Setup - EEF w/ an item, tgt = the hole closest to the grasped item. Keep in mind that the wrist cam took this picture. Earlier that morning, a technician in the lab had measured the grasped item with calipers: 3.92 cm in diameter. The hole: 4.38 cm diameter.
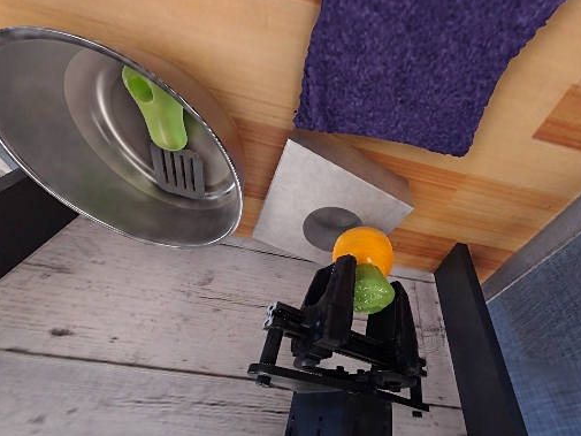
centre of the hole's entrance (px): (333, 231)
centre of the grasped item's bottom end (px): (361, 246)
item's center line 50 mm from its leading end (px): (368, 306)
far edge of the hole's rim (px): (333, 252)
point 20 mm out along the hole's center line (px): (330, 252)
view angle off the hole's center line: 43 degrees
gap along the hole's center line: 9.5 mm
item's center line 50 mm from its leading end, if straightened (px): (360, 310)
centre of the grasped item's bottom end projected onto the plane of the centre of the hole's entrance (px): (361, 236)
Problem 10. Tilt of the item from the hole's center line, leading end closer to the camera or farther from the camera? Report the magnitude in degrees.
farther, 5 degrees
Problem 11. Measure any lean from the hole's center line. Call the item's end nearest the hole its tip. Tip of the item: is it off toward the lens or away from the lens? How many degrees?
Away from the lens, 5°
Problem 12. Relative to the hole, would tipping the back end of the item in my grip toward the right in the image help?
No
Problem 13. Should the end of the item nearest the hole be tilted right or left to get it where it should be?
right
